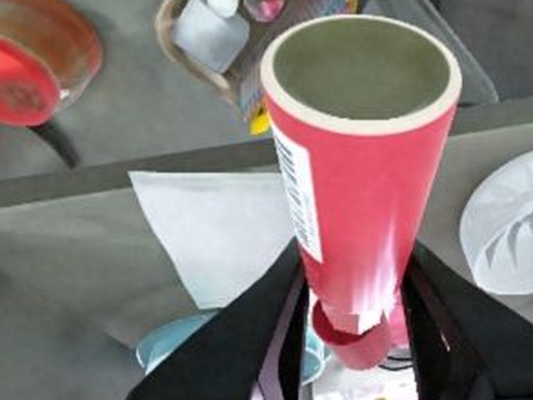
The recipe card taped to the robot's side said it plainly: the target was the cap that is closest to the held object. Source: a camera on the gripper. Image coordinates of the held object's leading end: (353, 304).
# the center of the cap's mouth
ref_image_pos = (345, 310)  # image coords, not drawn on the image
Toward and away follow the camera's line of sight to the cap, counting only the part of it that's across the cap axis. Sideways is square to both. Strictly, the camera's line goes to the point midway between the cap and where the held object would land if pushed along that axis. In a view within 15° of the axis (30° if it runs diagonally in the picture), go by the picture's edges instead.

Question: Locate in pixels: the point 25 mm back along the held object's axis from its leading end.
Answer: (354, 280)

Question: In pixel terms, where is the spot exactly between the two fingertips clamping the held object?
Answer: (354, 245)

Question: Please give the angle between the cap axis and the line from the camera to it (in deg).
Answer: 32

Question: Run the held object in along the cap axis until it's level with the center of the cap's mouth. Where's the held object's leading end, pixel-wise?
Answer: (356, 309)

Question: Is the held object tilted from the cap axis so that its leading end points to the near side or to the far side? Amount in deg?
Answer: 14 deg to the far side

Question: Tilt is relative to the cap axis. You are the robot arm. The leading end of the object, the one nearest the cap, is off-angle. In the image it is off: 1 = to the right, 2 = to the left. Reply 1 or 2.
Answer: 2

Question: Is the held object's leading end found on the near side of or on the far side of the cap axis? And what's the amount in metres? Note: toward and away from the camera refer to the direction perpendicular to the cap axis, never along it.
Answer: 0.0028 m to the near side
